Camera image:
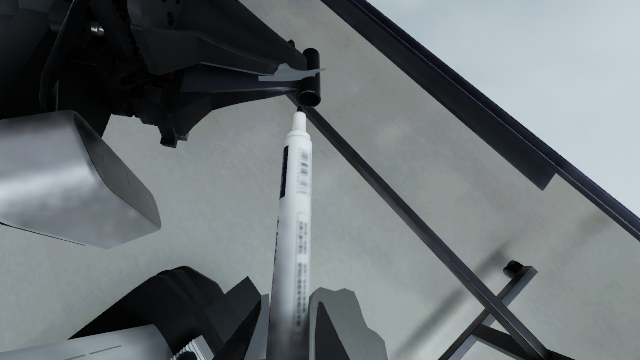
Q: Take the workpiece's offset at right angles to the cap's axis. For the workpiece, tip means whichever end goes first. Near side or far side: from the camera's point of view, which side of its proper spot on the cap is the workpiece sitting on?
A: Far side
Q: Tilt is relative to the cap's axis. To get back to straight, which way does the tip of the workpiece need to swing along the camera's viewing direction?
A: Toward the camera
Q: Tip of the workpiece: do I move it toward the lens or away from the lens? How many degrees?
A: Toward the lens, 3°
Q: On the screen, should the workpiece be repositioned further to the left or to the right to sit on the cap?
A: It should be repositioned further to the right.
